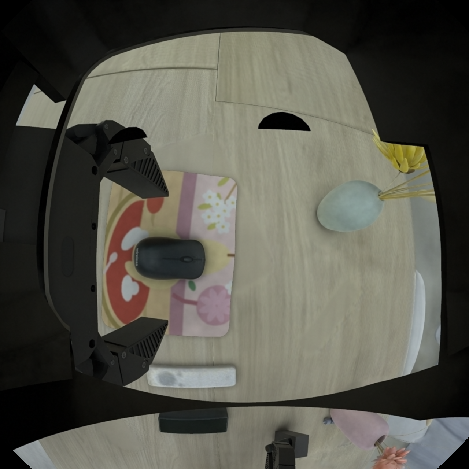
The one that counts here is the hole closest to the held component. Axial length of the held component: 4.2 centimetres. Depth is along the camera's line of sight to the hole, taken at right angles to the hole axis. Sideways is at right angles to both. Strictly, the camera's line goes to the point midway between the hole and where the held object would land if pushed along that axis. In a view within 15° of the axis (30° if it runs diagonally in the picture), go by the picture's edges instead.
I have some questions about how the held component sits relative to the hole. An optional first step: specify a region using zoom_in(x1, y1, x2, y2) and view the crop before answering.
zoom_in(230, 369, 330, 469)
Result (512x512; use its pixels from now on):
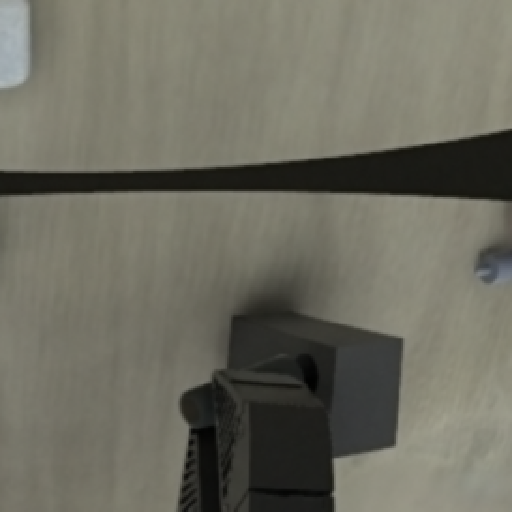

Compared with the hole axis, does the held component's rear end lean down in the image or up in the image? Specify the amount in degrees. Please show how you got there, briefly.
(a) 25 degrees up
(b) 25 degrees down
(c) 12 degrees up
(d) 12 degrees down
Leading end at (288, 375)
30 mm back along its center line: (219, 397)
If it were straight, that would be at (210, 382)
The difference has a component of 15.1 px down in the image
At about 2.53 px/mm, that's 15.1 / 2.53 = 6.0 mm
Its rear end leans asin(6.0 / 30) = 12° that way, so its leading end points up in the image
Answer: d

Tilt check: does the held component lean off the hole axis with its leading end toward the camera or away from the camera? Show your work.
If it were straight, the held component would be seen about 62° from end-on
It's seen about 53° from end-on
Its rear end leans 62 - 53 = 9° toward the camera, so its leading end points away from the camera
Answer: away

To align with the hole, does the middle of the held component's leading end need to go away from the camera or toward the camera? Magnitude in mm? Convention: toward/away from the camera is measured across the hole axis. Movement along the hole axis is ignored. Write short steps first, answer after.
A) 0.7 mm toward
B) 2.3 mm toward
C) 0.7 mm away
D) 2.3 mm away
Leading end at (288, 375), hole at (304, 376)
Gap along the axis ≈ 7.5 mm
Pushed straight in, it lands at (307, 373)
Its miss has a component of 3.2 px toward the camera
Scale that way ≈ 1.37 px/mm
Offset = 3.2 / 1.37 = 2.3 mm
Answer: D

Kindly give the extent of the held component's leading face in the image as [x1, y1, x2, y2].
[272, 353, 305, 397]

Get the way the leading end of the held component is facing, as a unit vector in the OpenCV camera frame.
[0.89, 0.26, 0.38]
